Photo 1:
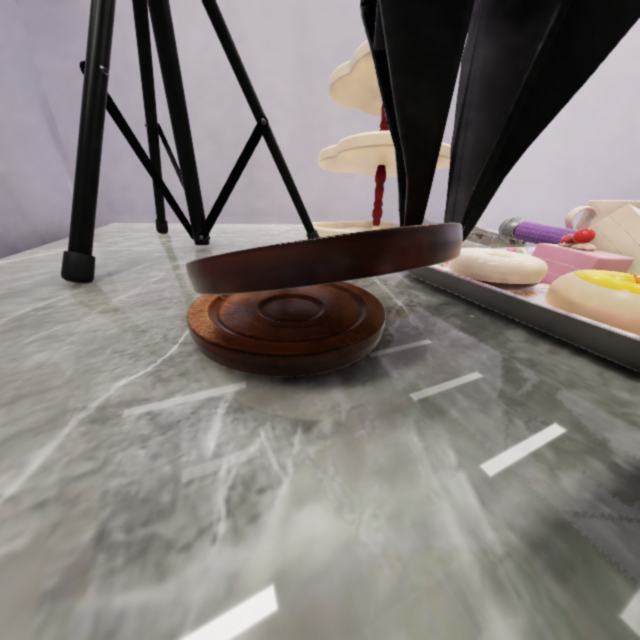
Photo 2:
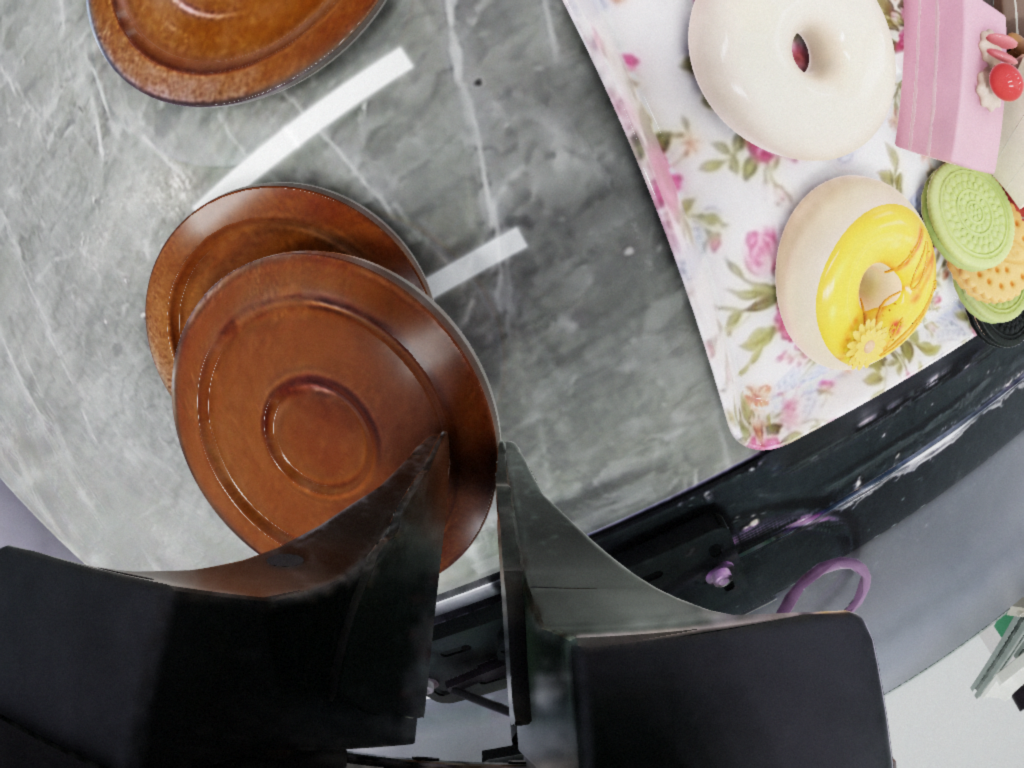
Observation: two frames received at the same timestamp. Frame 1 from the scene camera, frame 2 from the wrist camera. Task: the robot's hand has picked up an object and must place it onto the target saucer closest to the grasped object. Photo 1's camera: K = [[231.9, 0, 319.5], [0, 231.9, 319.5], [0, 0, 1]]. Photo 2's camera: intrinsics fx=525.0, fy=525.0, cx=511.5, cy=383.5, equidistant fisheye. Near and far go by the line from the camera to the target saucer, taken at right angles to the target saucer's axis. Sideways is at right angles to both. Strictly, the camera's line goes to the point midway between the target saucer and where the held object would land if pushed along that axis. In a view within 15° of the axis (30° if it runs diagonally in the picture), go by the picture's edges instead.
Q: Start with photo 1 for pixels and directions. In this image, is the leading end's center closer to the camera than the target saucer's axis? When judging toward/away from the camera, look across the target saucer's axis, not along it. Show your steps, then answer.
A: Photo 1: leading end at (323, 271), target saucer at (291, 300)
Photo 2: leading end at (326, 430), target saucer at (279, 347)
Let g be the gap along the axis, d the offset away from photo 1's camera, and s the offset to the right in photo 1
s ≈ 17.1 mm
In photo 1 it looks 13.9 mm out along the axis: 0.92 g + 0.39 d - 0.03 s = 13.9
In photo 2 it looks 27.0 mm across the axis (right is positive): -0.78 d + 0.62 s = 27.0
Solving: g = 24.6 mm, d = -21.0 mm
Answer: Yes
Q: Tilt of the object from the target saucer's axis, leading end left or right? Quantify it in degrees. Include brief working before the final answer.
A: Leading end at (323, 271)
10 mm back along its center line: (320, 249)
If it were straight, that would be at (324, 250)
The difference has a component of 3.7 px left
At about 2.15 px/mm, that's 3.7 / 2.15 = 1.7 mm
Its back end leans asin(1.7 / 10) = 10° that way, so its leading end points right
Answer: 10° right
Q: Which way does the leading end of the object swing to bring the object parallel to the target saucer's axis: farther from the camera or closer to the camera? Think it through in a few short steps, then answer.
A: If it were straight, the object would be seen about 74° from end-on
It's seen about 87° from end-on
Its back end leans 87 - 74 = 13° farther from the camera, so its leading end points closer to the camera
Answer: Farther
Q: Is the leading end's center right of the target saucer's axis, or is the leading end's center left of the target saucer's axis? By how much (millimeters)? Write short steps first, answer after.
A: Leading end at (323, 271), target saucer at (291, 300)
Gap along the axis ≈ 24.5 mm
Pushed straight on, it lands at (321, 317)
Its miss has a component of 30.4 px right
Scale that way ≈ 1.77 px/mm
Offset = 30.4 / 1.77 = 17.2 mm
Answer: 17.2 mm right
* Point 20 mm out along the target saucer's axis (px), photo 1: (290, 268)
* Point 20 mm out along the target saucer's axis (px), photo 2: (260, 376)
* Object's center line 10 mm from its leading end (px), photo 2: (312, 444)
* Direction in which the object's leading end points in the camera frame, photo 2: [0.13, -0.32, 0.94]
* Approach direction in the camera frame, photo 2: [-0.07, -0.50, 0.86]
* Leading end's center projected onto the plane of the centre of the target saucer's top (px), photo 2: (341, 391)
